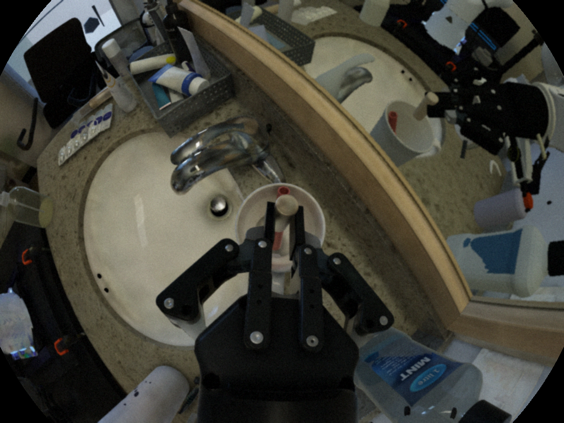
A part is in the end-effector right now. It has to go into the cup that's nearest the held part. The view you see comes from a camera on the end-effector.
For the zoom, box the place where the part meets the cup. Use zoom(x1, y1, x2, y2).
zoom(170, 130, 340, 300)
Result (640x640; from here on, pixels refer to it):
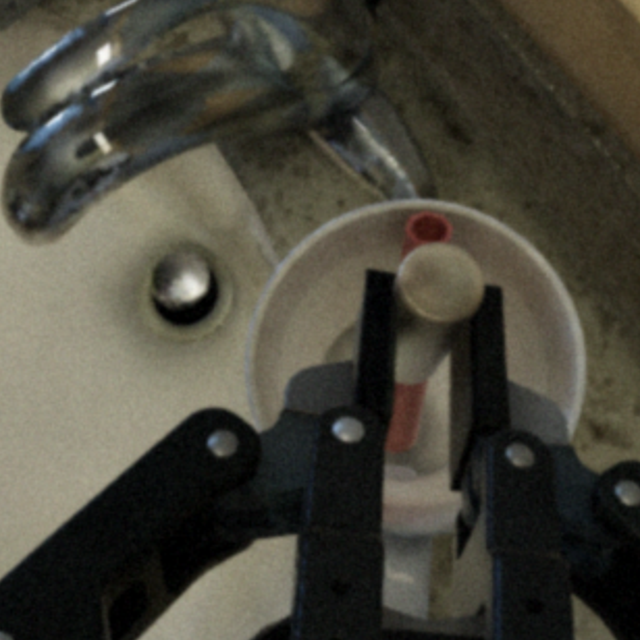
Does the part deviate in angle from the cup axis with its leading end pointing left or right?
Left
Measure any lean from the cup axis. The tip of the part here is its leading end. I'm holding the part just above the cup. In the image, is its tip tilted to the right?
No
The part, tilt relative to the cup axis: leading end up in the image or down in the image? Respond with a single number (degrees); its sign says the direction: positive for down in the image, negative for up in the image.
8
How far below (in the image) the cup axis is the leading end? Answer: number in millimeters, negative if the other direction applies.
-1
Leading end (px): x=407, y=352
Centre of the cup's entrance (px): x=418, y=363
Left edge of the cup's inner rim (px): x=255, y=361
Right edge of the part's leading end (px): x=441, y=353
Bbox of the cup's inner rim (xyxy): [255, 210, 578, 525]
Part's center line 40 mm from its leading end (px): x=433, y=296
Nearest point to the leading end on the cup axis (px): x=423, y=354
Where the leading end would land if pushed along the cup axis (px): x=403, y=361
